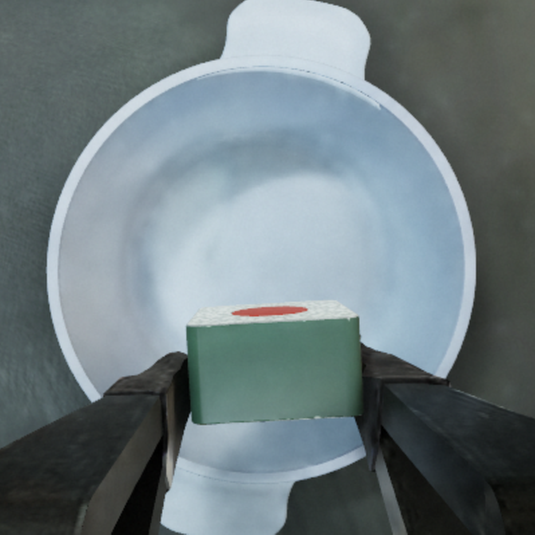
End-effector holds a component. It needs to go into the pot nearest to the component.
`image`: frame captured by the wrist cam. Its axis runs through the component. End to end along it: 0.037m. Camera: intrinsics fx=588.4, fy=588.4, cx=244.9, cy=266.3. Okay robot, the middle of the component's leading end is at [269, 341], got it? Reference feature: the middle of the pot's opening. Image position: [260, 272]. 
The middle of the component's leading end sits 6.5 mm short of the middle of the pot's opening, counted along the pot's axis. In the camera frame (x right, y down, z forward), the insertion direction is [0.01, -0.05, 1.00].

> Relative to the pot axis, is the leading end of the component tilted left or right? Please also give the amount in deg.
0°

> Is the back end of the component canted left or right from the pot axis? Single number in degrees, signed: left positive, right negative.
0

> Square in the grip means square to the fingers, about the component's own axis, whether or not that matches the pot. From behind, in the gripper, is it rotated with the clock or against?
against

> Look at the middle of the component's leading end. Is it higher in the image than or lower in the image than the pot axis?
lower

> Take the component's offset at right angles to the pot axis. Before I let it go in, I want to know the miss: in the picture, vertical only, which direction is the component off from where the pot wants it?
Down

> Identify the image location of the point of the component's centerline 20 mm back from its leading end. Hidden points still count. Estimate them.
[272, 355]

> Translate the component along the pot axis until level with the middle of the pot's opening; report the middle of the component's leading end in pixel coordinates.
[269, 337]

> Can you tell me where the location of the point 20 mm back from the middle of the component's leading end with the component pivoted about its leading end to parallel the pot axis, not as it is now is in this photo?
[272, 356]

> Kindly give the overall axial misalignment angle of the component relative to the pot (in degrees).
1
